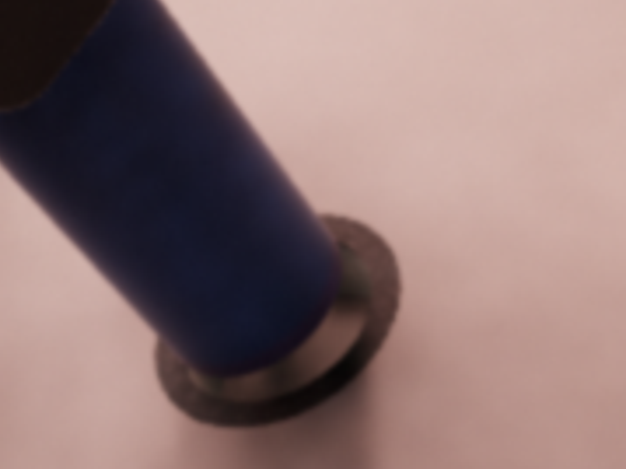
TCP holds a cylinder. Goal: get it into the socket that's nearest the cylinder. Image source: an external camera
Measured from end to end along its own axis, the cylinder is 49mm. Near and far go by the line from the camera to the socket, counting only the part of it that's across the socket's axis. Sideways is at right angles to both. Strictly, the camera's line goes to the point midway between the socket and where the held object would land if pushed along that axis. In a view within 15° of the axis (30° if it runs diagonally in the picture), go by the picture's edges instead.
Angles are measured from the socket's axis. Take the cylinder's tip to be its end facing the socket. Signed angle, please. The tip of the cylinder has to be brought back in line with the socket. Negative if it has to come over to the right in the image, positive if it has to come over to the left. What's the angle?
4°
